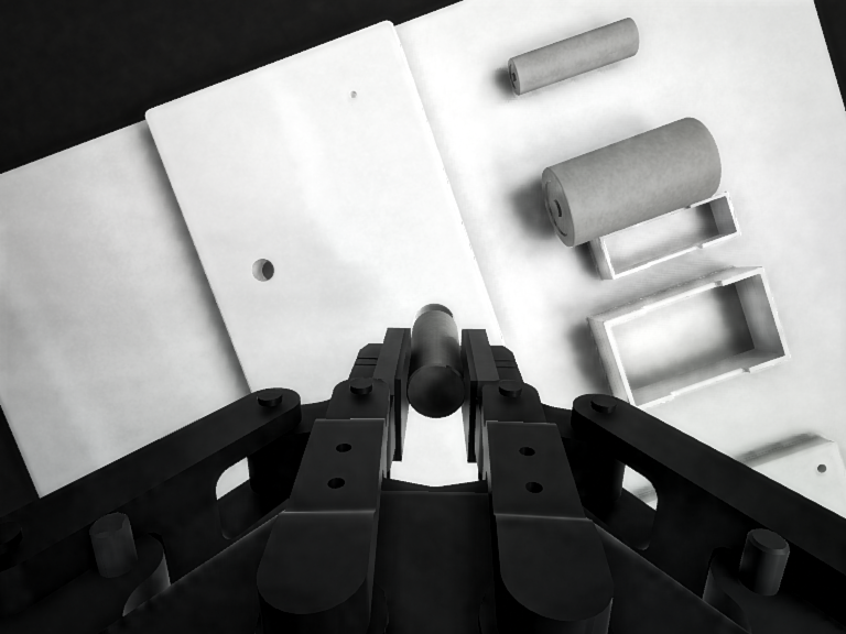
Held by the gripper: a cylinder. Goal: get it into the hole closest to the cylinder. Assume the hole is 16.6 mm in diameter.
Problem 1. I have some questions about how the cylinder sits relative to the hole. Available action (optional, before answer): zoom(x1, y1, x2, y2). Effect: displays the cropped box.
zoom(360, 280, 490, 410)
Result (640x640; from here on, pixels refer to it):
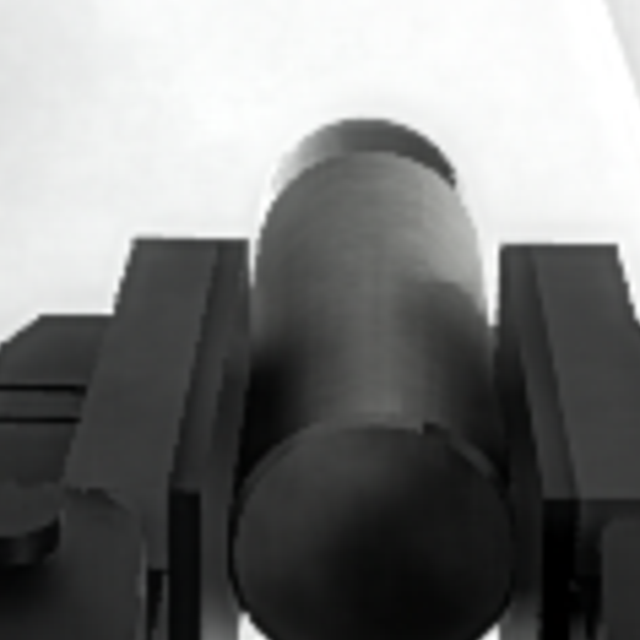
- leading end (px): (367, 256)
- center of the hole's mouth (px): (364, 219)
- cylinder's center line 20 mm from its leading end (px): (370, 357)
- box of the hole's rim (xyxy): [262, 118, 465, 319]
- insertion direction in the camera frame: [0.01, -0.08, 1.00]
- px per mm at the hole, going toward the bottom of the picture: 12.0
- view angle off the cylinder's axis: 19°
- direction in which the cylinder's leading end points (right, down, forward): [0.01, -0.30, 0.95]
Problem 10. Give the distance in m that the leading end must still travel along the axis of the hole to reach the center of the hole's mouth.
Hard to tell when looking along the axis: about 0.0160 to 0.0390 m. A side view would settle it.
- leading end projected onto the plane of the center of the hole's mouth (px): (363, 217)
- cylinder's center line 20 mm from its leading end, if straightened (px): (371, 289)
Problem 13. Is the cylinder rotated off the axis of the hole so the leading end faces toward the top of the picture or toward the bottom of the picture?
up
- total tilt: 13°
